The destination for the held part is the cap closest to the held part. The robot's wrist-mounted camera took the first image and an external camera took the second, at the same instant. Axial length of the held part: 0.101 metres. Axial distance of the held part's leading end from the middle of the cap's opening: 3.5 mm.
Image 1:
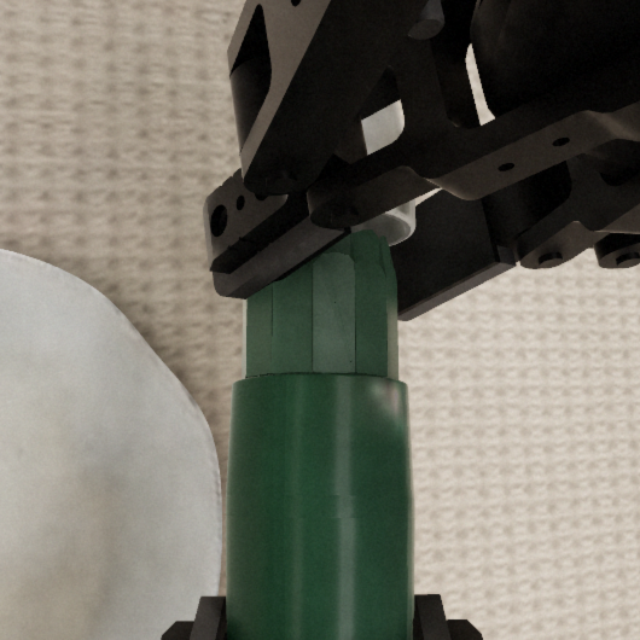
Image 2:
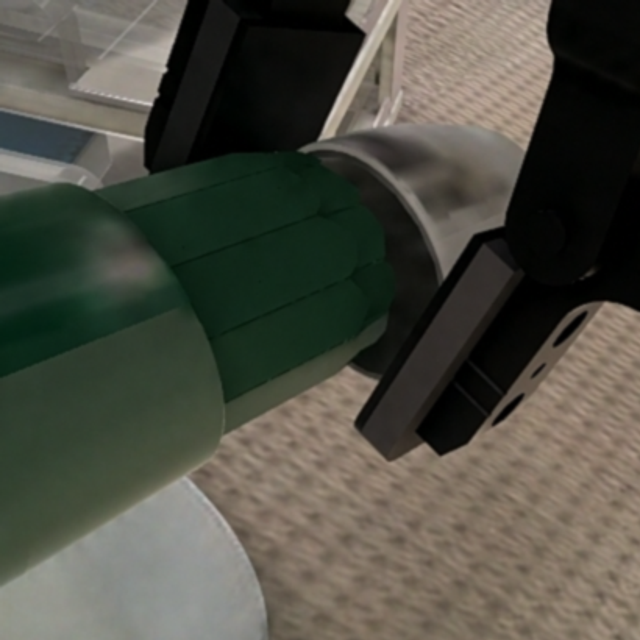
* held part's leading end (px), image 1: (319, 241)
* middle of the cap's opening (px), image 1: (327, 231)
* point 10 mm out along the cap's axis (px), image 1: (327, 275)
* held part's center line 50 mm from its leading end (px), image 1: (319, 474)
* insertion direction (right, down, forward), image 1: [0.01, -0.98, 0.22]
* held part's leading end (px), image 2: (323, 252)
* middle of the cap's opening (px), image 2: (355, 271)
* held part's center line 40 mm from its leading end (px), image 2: (51, 361)
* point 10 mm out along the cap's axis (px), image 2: (303, 294)
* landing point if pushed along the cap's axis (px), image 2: (341, 245)
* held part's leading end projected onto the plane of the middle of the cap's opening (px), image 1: (319, 226)

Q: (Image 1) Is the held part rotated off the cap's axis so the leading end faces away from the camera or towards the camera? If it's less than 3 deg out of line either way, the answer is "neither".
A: neither

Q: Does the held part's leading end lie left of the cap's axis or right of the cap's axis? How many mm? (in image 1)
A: left, 2 mm

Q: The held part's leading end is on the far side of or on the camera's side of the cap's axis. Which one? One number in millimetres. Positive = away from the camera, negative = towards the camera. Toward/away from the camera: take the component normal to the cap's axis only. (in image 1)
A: -4

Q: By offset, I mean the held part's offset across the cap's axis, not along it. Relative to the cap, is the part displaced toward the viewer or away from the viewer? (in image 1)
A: Toward the viewer

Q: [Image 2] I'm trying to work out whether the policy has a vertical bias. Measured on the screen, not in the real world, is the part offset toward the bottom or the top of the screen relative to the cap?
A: Top

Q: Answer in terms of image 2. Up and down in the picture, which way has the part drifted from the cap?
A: Up
